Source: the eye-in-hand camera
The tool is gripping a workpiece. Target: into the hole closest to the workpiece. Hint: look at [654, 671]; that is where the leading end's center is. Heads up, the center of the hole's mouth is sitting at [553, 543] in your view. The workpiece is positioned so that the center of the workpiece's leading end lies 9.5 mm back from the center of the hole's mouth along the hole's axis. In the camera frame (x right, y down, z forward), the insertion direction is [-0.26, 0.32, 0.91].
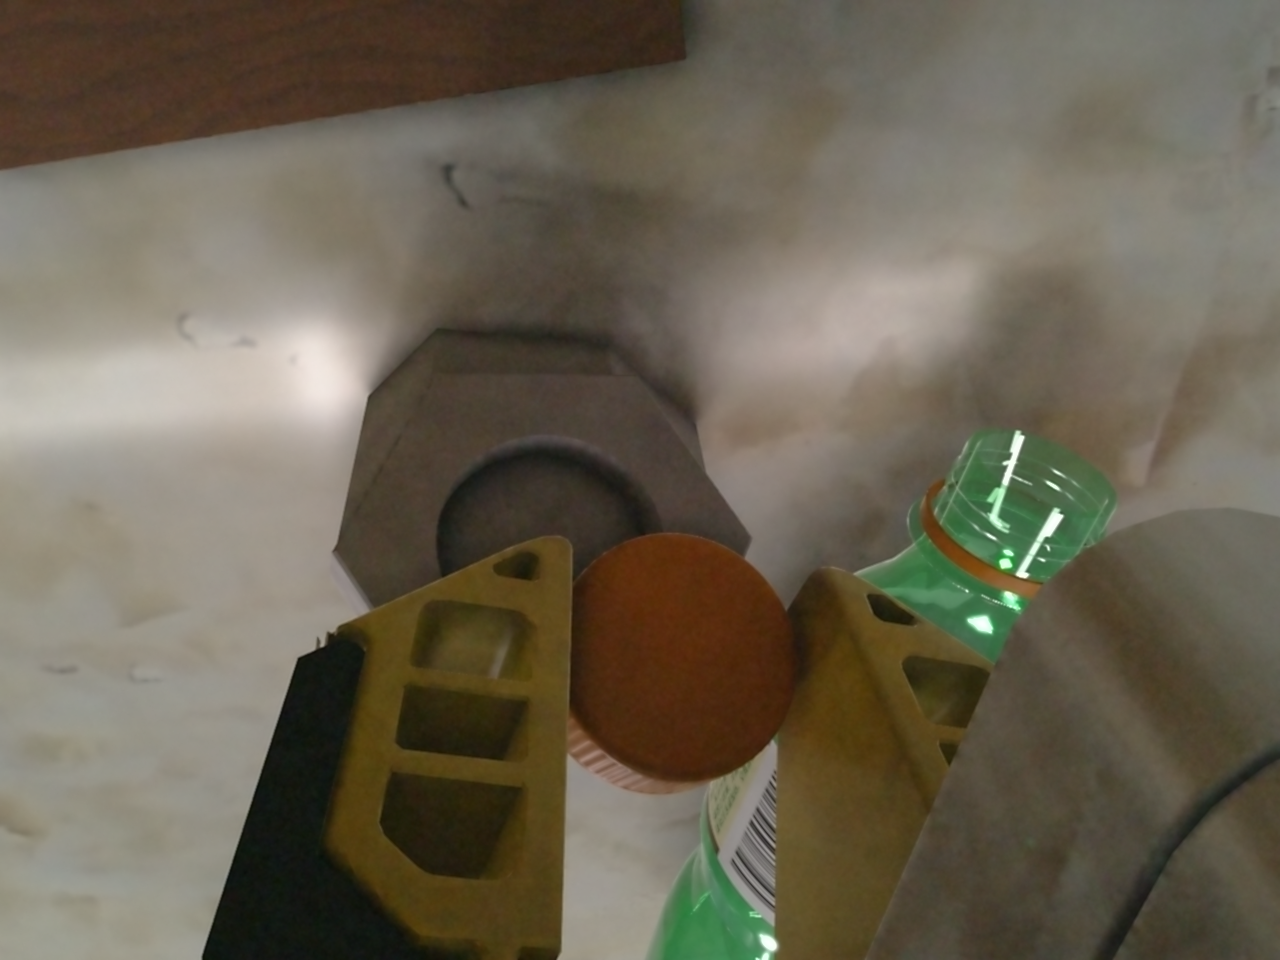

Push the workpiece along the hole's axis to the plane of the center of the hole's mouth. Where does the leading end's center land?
[635, 683]

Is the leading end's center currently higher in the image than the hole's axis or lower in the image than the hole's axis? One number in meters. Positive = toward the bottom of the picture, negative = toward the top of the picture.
0.0185

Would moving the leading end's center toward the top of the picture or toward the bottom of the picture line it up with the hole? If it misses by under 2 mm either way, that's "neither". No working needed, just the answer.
Up

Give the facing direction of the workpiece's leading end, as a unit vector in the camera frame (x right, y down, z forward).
[-0.24, 0.33, 0.91]

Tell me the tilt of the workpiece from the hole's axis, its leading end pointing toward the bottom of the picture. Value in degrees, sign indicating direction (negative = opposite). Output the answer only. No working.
0.3

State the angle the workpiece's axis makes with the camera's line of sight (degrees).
18.2°

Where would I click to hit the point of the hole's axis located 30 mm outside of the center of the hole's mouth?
[604, 471]

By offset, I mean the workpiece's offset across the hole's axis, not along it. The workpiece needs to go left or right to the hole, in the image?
Left

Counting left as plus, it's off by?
-11.4 mm

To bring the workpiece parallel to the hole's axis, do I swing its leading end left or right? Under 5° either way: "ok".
ok

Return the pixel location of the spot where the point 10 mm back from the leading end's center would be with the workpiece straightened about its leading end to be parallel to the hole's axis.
[676, 656]

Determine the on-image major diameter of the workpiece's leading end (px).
243 px

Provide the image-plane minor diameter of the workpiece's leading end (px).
228 px

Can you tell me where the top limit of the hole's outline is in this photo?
[556, 435]

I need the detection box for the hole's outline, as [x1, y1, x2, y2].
[436, 434, 664, 659]
